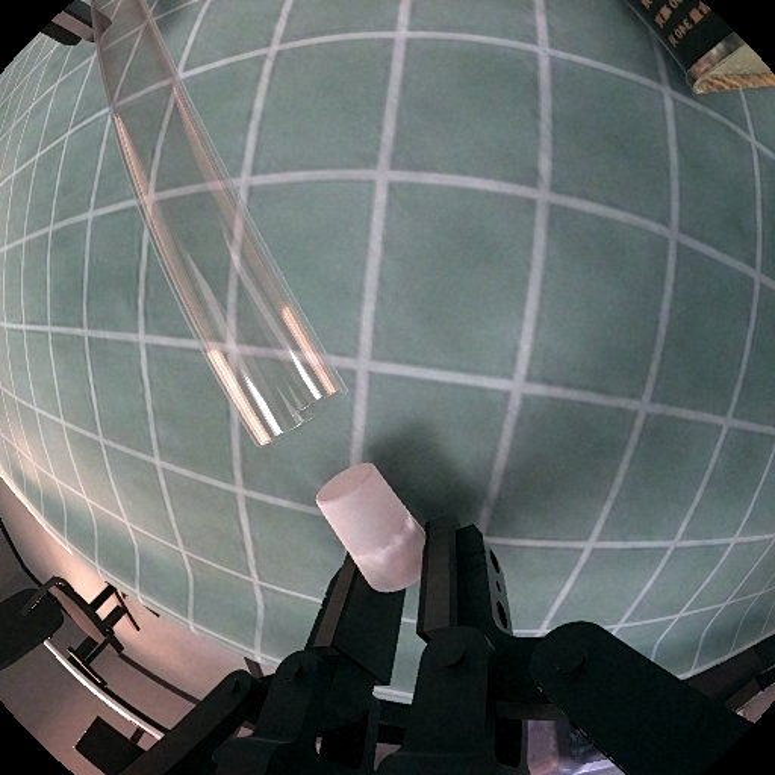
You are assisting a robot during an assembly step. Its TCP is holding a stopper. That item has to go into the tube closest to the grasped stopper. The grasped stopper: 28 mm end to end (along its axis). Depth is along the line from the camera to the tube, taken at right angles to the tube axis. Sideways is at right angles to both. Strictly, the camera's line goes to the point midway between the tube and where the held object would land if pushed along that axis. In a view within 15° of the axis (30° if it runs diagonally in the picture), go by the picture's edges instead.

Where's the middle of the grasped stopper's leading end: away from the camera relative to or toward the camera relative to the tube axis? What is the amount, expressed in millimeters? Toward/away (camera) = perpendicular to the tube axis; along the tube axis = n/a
Can't tell exactly from this view: probably between 11.0 mm away and 21.0 mm away. I'd look again from closer, or from another side.
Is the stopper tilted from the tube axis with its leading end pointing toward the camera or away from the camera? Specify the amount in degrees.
away, 1.1 deg
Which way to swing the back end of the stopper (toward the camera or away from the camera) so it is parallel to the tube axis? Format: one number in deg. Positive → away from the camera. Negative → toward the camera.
1.1
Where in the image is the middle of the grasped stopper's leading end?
[343, 481]
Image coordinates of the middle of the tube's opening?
[302, 418]
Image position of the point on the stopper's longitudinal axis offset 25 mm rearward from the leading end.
[396, 556]
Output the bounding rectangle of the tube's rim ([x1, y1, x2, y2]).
[261, 392, 344, 445]
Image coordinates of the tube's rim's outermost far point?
[299, 413]
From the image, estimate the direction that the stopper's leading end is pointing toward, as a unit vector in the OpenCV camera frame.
[-0.50, -0.86, -0.15]
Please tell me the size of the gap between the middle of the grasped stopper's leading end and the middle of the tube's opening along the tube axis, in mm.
18.7 mm
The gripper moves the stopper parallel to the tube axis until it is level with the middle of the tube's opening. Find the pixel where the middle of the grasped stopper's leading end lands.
[299, 412]
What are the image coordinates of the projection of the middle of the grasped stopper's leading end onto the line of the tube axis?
[354, 498]
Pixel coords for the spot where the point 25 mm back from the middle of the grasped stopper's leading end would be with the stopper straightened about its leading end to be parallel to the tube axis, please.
[395, 556]
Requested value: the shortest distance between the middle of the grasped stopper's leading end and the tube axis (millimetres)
12.1 mm
